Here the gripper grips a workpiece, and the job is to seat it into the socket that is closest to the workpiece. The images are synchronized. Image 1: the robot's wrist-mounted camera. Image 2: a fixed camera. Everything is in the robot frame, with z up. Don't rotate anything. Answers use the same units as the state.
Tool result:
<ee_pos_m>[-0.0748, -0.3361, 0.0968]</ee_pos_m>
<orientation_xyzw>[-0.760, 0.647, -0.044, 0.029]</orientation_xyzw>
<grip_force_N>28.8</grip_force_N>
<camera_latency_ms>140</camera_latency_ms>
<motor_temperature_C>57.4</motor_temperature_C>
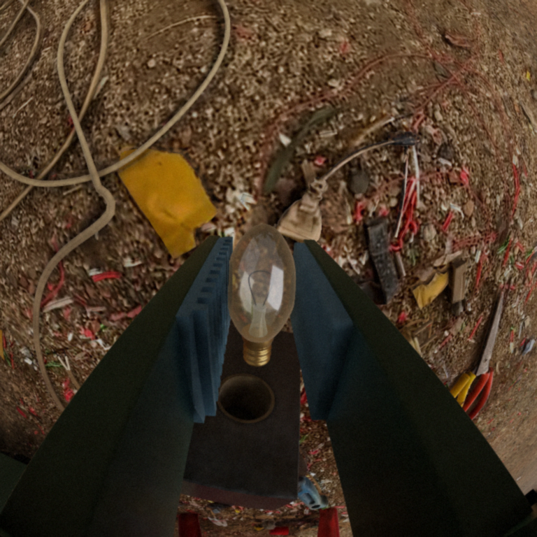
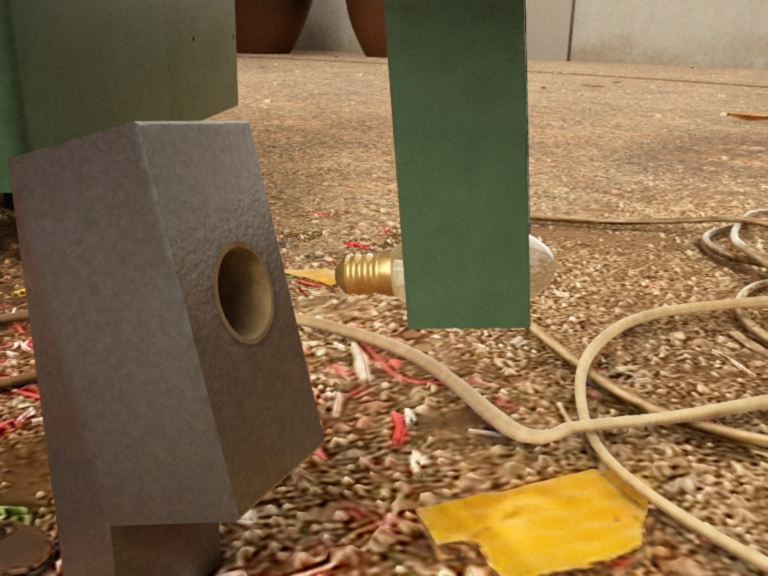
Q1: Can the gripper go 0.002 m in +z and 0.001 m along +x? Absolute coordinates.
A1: [-0.0738, -0.3361, 0.0988]
